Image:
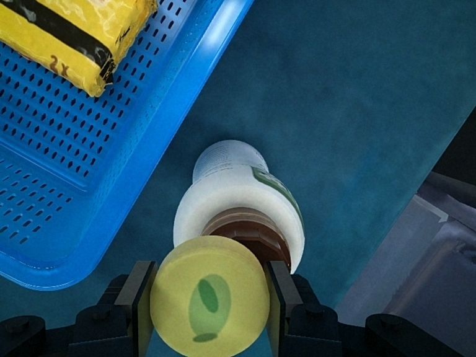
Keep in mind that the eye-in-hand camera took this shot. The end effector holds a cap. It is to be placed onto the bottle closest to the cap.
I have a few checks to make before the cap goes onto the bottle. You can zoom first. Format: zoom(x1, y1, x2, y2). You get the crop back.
zoom(90, 97, 350, 357)
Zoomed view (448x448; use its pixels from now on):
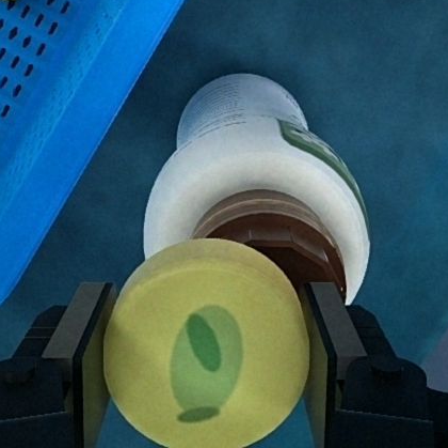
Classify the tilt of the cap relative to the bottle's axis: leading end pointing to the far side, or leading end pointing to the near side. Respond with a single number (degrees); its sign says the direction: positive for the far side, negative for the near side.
0
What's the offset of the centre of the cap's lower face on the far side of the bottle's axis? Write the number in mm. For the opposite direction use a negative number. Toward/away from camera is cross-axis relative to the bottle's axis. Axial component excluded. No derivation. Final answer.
0.5
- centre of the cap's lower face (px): (208, 327)
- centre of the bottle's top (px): (267, 314)
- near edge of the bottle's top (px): (264, 238)
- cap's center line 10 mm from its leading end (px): (207, 349)
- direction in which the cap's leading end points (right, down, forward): [-0.04, -0.17, 0.98]
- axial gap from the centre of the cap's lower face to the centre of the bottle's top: 3.8 mm
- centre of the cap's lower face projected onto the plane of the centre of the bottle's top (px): (208, 319)
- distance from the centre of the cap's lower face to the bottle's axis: 12.7 mm
